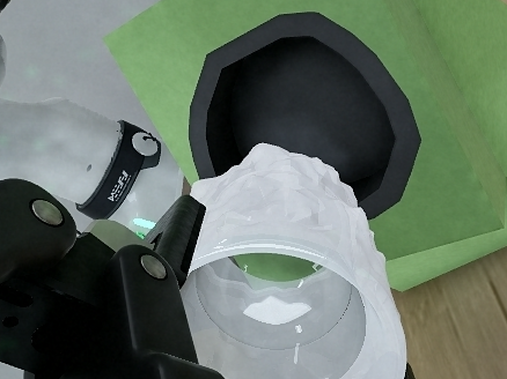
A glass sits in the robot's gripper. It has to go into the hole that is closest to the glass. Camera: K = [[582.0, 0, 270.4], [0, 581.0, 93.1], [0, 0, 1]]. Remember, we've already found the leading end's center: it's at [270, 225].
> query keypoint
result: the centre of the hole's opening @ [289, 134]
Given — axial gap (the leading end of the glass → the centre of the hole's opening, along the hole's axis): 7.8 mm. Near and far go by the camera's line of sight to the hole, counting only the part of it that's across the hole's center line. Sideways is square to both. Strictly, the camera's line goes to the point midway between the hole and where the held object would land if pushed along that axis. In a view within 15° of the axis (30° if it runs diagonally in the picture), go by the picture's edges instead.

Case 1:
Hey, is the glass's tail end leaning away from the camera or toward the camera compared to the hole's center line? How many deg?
toward, 12°
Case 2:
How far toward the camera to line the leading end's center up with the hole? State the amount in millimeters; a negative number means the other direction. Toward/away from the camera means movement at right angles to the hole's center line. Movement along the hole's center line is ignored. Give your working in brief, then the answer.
Leading end at [270, 225], hole at [289, 134]
Gap along the axis ≈ 7.8 mm
Pushed straight in, it lands at [279, 212]
Its miss has a component of 67.5 px away from the camera
Scale that way ≈ 2.7 px/mm
Offset = 67.5 / 2.7 = 25.0 mm
Final answer: +25.0
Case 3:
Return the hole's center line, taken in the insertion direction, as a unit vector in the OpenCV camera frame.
[0.36, -0.33, 0.87]
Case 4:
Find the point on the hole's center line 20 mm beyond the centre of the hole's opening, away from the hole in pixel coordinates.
[264, 163]
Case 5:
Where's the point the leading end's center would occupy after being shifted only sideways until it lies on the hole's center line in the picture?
[280, 145]
